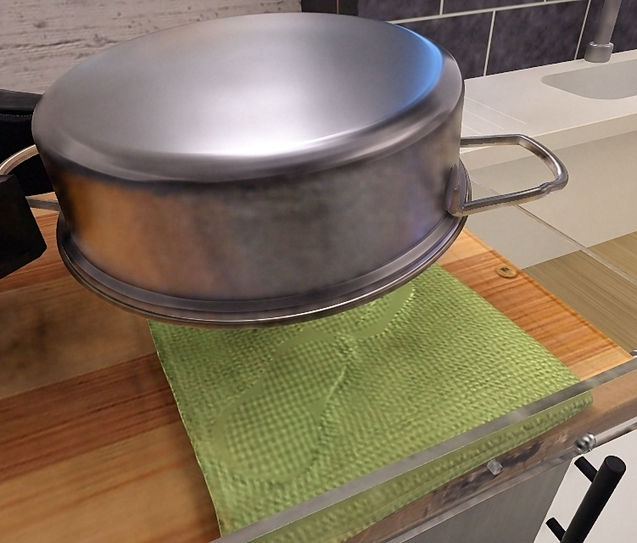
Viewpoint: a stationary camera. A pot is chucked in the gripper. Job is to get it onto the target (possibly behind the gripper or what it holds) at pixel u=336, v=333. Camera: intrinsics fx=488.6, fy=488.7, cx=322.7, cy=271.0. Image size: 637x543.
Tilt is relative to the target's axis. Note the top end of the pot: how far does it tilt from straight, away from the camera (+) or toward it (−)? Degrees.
-5°

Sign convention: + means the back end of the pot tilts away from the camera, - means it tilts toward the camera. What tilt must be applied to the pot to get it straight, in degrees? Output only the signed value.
+5

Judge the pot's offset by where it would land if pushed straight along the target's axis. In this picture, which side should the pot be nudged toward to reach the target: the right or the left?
It should be nudged toward the right.
